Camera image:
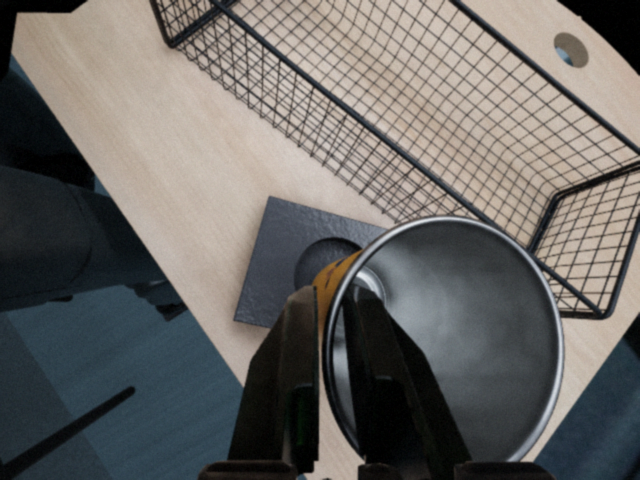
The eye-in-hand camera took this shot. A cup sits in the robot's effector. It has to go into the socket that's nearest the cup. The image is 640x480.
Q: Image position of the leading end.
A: [348, 301]
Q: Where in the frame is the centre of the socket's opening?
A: [336, 278]
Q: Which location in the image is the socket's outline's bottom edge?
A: [345, 322]
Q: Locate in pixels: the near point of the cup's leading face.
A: [308, 309]
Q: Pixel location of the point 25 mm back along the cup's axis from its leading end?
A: [360, 306]
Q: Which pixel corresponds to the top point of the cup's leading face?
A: [342, 260]
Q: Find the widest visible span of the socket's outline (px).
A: 87
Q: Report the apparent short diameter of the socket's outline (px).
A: 82
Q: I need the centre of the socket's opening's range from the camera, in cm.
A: 20.7 cm
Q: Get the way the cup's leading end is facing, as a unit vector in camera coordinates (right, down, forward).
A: [-0.20, 0.08, 0.98]
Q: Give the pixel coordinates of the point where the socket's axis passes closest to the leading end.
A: [338, 278]
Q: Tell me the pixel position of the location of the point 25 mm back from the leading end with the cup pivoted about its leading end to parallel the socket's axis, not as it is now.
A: [361, 300]
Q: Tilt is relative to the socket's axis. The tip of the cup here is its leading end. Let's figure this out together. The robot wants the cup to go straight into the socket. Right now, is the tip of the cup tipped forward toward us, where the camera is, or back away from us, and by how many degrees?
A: Back away from us, 1.6 degrees.
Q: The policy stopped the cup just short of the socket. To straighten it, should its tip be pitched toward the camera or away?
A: Its tip should be pitched toward the camera.
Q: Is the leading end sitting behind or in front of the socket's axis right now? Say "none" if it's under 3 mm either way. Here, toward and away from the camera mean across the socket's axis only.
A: Behind
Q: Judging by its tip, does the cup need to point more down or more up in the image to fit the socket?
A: down
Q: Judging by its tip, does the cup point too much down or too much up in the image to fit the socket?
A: up
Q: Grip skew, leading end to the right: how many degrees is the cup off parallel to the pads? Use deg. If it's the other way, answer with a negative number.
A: -10.0
